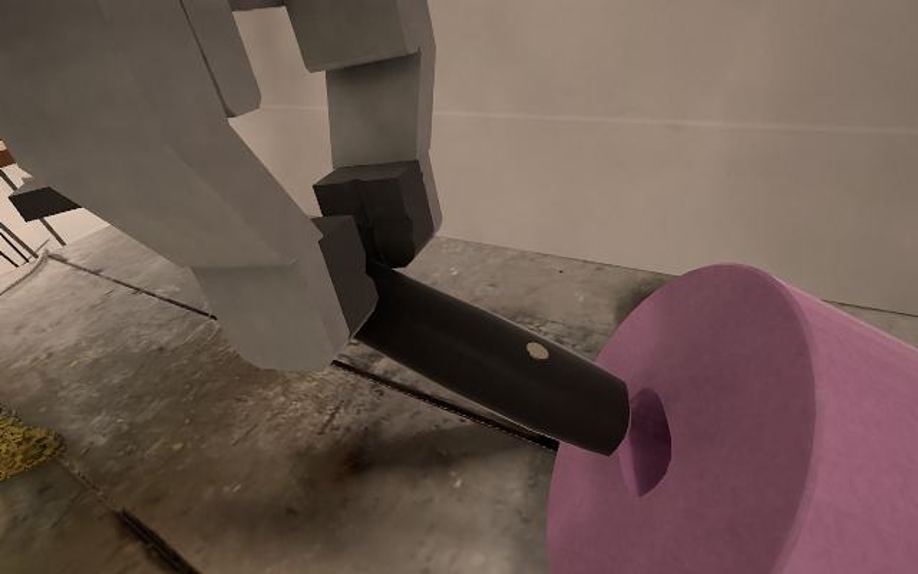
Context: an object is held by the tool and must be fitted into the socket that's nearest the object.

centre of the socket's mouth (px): (641, 438)
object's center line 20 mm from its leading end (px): (520, 372)
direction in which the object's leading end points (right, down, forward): [0.90, 0.44, -0.06]
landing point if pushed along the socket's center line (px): (650, 435)
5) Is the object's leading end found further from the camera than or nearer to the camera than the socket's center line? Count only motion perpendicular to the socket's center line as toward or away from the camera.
nearer
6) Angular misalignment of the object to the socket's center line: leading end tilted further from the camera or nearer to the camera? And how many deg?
8.5° nearer
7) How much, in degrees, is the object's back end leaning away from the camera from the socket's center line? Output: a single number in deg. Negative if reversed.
+8.5
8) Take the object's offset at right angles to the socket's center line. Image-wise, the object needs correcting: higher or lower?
Lower
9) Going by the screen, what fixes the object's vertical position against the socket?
Bring it lower
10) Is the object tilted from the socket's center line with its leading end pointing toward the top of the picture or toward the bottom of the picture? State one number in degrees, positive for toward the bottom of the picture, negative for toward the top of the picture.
+2.1
